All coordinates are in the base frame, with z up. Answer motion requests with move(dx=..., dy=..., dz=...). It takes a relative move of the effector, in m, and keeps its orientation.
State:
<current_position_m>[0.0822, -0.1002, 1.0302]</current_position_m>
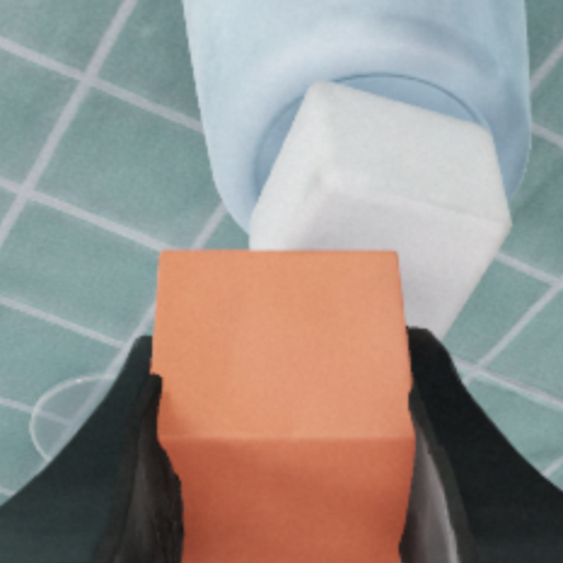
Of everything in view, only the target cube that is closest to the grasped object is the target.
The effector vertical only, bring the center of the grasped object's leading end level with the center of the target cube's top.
move(dx=0.0000, dy=0.0000, dz=-0.0108)
